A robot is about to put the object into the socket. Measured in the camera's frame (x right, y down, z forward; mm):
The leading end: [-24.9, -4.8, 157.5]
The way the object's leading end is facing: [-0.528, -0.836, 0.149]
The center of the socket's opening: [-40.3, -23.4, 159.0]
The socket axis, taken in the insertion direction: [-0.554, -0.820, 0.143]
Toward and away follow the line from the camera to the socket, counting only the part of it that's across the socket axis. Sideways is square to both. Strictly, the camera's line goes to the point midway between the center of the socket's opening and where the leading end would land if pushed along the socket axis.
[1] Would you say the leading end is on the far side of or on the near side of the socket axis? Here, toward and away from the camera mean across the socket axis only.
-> Far side
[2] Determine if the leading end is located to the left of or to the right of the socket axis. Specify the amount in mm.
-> 2.6 mm right
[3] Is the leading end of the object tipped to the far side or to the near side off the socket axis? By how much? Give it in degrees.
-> 0.1° to the far side
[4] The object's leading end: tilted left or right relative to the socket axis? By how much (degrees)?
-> 1.8° right
